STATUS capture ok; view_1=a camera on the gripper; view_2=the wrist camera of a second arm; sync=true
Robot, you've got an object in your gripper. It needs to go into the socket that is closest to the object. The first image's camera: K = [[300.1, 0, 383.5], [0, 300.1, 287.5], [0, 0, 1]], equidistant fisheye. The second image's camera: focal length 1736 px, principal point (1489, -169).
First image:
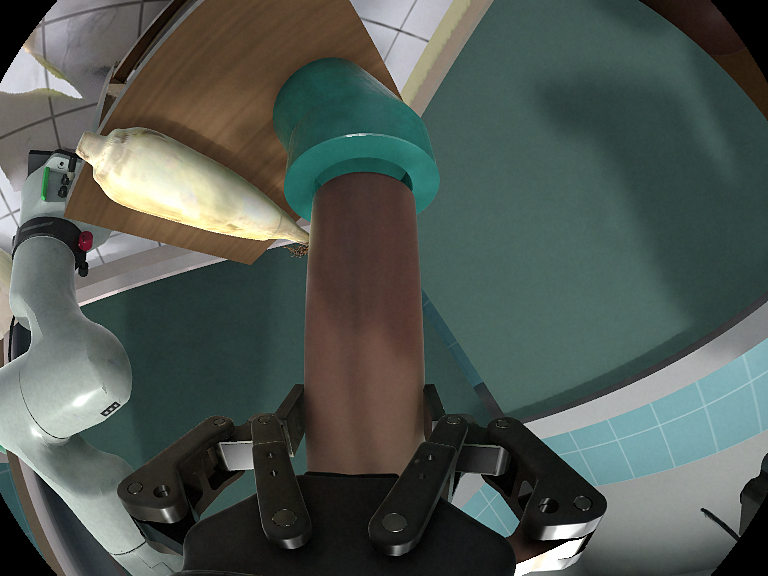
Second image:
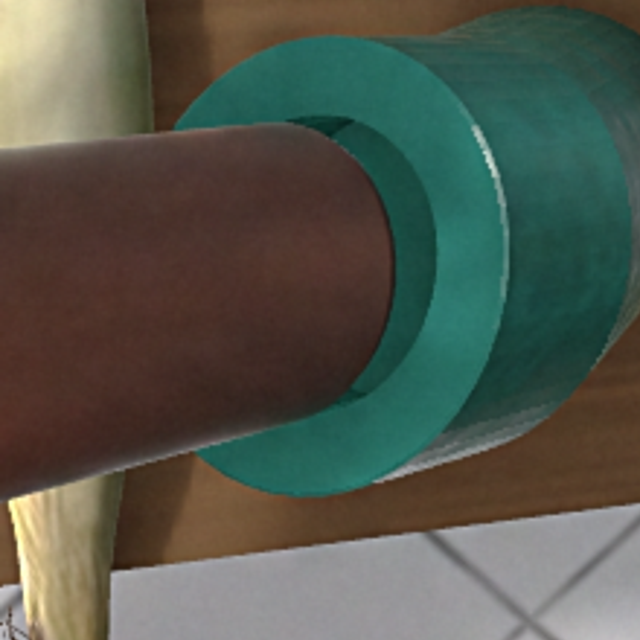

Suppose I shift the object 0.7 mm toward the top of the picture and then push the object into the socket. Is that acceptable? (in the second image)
Not yet. Tilt the object's rear end 6° toward the viewer, pivoting on its leading end. Then make that move, and slide it straight in.
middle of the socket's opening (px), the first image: (362, 192)
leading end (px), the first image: (364, 200)
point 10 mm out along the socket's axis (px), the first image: (363, 205)
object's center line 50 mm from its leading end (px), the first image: (363, 275)
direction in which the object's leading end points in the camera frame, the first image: [-0.02, -0.97, 0.26]
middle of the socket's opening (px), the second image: (311, 263)
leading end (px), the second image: (289, 269)
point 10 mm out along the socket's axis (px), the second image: (270, 269)
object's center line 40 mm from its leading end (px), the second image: (94, 305)
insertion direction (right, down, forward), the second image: [0.20, 0.12, 0.97]
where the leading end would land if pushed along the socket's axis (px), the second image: (312, 266)
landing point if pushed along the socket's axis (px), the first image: (363, 192)
